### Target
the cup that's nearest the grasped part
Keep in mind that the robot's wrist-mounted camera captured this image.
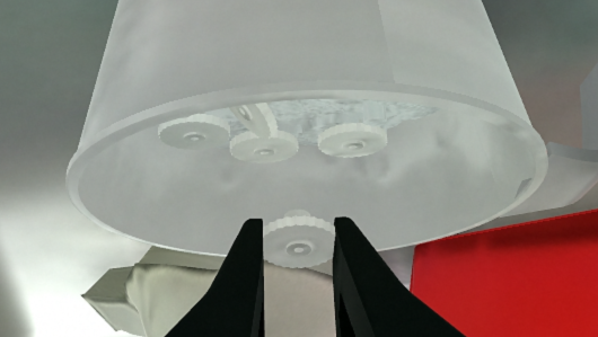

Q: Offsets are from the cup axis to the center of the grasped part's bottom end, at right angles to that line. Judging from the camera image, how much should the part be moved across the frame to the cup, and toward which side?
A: 2 mm toward the right
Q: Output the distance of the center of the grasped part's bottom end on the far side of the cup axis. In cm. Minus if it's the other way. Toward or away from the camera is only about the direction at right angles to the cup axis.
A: 0.1
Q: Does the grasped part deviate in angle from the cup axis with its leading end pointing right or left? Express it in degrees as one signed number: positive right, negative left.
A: 0
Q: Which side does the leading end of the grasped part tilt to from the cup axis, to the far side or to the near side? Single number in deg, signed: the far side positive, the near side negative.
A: 15
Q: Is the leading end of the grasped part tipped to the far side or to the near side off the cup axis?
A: far side
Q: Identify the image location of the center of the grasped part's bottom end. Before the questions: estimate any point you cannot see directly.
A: (297, 216)
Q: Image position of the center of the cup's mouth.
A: (305, 195)
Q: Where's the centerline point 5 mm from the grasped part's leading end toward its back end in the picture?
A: (298, 238)
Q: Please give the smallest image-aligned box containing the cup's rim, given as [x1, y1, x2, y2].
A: [79, 100, 535, 256]
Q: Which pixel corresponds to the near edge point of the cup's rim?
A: (301, 99)
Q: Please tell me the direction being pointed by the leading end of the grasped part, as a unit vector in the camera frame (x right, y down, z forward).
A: [-0.01, -0.77, 0.64]
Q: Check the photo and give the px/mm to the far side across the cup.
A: 1.7
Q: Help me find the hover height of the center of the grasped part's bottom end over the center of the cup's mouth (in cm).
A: 0.4 cm
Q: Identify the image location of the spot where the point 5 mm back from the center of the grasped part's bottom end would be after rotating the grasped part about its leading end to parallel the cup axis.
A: (298, 241)
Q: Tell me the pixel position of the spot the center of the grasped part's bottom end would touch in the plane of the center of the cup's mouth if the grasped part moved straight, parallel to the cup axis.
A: (296, 196)
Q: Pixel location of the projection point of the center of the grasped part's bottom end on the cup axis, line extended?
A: (306, 215)
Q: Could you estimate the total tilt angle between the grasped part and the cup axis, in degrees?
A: 15°
